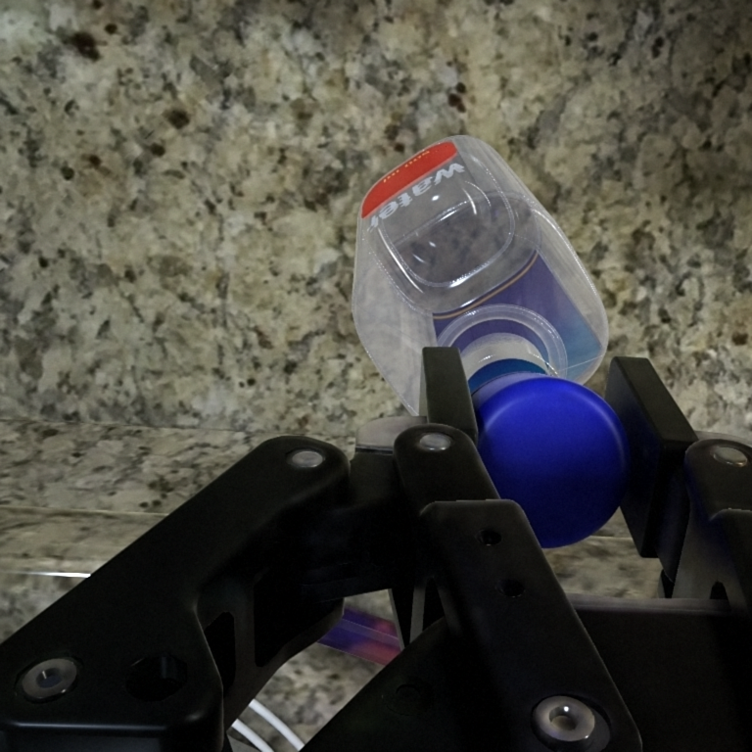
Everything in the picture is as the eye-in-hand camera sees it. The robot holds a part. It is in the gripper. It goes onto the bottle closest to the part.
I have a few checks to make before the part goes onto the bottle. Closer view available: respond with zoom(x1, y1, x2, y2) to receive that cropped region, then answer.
zoom(380, 310, 680, 610)
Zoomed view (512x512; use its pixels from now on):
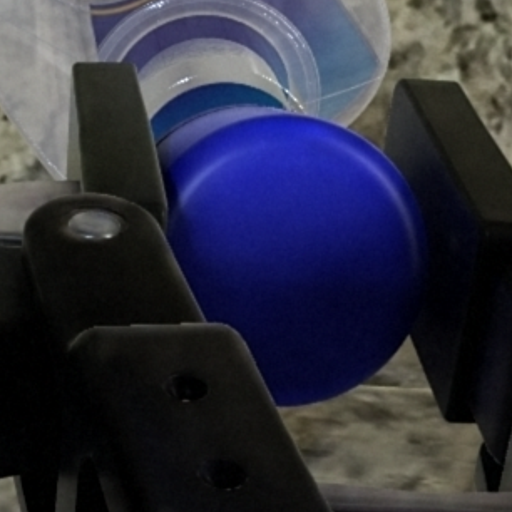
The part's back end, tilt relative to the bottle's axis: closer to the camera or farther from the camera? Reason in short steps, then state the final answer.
Leading end at (245, 237)
20 mm back along its center line: (280, 260)
If it were straight, that would be at (275, 327)
The difference has a component of 55.9 px closer to the camera
At about 8.5 px/mm, that's 55.9 / 8.5 = 6.6 mm
Its back end leans asin(6.6 / 20) = 19° that way, so its leading end points farther from the camera
So: Closer
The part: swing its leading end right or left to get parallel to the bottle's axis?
Right
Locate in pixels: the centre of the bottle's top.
(220, 161)
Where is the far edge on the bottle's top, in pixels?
(248, 245)
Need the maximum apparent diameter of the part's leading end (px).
267
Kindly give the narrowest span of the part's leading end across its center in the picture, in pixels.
263
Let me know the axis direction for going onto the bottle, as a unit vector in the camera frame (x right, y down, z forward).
[0.00, -0.39, 0.92]
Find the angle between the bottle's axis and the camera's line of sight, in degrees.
26
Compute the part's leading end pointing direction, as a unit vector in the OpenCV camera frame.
[-0.01, -0.03, 1.00]
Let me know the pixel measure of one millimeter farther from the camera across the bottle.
7.1
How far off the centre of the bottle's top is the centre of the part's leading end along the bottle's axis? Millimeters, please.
19.8 mm
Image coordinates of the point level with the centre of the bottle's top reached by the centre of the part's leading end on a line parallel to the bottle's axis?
(220, 165)
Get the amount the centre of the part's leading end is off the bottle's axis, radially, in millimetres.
0.5
